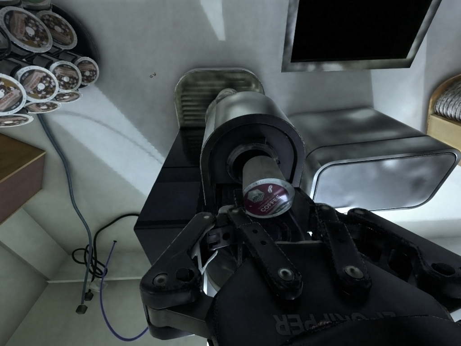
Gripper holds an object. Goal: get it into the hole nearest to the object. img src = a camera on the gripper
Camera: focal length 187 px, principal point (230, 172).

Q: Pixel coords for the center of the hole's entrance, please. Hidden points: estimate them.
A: (252, 167)
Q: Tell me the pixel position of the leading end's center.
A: (260, 169)
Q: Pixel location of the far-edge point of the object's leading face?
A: (263, 182)
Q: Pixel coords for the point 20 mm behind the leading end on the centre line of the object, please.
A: (262, 181)
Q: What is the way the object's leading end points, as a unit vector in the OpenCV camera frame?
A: [-0.02, -0.61, 0.79]
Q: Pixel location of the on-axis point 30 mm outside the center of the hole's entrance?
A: (256, 184)
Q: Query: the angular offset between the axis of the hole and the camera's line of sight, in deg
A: 36
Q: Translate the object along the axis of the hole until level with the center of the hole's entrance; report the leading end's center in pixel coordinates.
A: (258, 166)
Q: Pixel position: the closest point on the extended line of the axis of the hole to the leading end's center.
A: (253, 171)
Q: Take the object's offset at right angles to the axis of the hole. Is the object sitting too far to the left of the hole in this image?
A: No
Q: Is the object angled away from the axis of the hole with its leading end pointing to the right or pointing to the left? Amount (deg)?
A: 1° right
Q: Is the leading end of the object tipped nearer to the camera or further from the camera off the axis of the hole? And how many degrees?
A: 1° nearer
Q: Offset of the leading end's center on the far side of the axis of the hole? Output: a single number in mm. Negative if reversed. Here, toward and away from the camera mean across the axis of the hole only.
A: -0.1
